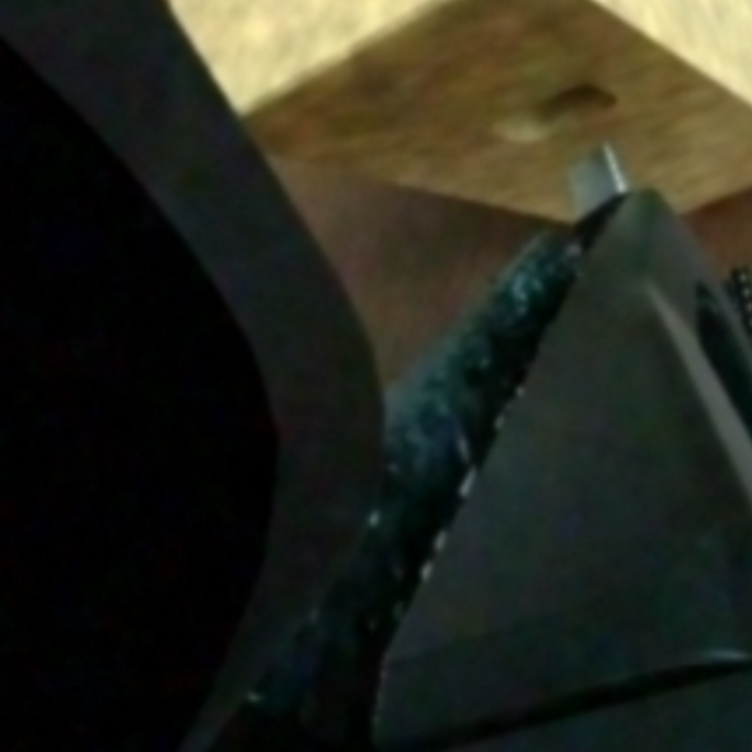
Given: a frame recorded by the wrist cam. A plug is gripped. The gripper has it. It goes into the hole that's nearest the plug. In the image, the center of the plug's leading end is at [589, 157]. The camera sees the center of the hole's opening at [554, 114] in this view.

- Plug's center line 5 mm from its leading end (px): [601, 192]
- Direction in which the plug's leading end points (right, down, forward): [-0.32, -0.90, 0.30]
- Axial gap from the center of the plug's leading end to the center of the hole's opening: 7.2 mm
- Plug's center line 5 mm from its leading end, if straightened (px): [598, 193]
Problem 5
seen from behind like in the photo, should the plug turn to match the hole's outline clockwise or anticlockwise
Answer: clockwise
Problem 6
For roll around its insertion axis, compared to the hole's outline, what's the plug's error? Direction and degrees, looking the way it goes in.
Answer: Counterclockwise 14.7°
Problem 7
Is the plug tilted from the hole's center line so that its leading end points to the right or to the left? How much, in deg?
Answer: 4.7 degrees left
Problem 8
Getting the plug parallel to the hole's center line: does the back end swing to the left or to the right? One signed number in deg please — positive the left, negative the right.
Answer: +4.7
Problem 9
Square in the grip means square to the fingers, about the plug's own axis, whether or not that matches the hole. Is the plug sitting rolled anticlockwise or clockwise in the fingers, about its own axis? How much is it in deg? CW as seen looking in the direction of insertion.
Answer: 16.1 degrees anticlockwise
